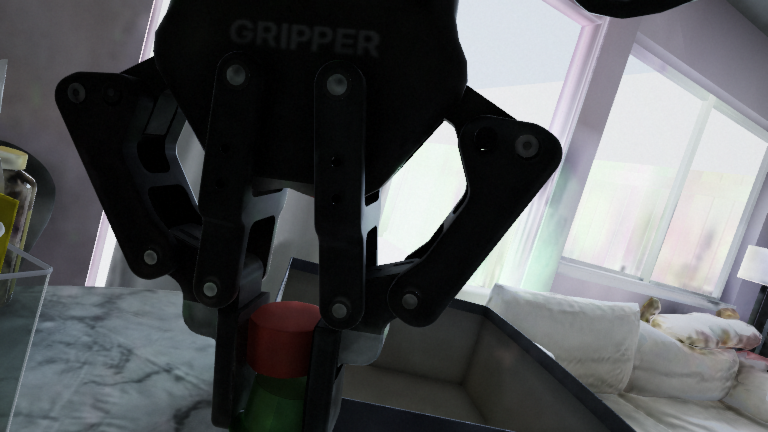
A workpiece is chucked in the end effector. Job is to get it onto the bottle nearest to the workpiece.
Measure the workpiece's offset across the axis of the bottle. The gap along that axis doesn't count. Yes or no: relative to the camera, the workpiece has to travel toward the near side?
Yes
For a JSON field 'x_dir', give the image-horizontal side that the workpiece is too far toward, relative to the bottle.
left
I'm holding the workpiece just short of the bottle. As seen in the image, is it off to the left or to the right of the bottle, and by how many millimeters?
To the left, 3 mm
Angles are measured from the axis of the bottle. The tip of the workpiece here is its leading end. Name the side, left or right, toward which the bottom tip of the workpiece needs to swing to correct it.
left
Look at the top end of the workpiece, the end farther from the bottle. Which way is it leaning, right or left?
Left
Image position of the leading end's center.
(286, 358)
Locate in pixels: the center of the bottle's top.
(289, 380)
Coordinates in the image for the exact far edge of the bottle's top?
(293, 365)
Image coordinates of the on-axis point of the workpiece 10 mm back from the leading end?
(289, 328)
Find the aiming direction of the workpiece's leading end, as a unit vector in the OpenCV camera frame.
[-0.11, 0.98, 0.18]
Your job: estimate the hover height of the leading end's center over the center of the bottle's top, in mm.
4 mm
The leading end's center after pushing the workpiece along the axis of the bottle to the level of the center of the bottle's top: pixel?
(282, 371)
